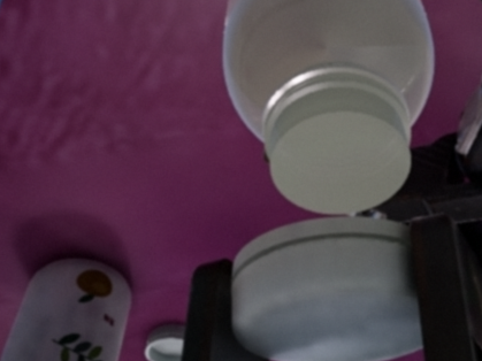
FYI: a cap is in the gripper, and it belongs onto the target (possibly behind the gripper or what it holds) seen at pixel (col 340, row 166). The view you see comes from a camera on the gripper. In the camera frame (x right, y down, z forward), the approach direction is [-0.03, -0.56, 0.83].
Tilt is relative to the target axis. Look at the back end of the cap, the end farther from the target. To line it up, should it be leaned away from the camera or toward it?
Toward it
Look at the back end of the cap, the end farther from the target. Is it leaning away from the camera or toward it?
Away
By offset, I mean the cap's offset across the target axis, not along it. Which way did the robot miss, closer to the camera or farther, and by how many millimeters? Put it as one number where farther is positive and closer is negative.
-12.0 mm
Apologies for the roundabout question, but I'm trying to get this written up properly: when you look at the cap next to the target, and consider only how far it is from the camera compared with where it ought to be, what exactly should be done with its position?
Move it farther from the camera
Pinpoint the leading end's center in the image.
(337, 267)
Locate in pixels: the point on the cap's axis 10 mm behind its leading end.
(340, 321)
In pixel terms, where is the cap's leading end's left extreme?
(233, 275)
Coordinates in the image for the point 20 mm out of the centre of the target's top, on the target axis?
(346, 229)
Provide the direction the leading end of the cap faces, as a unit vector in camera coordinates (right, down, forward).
[-0.04, -0.73, 0.69]
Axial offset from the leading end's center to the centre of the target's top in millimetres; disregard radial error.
38.9 mm
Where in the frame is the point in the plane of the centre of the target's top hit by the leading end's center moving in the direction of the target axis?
(326, 130)
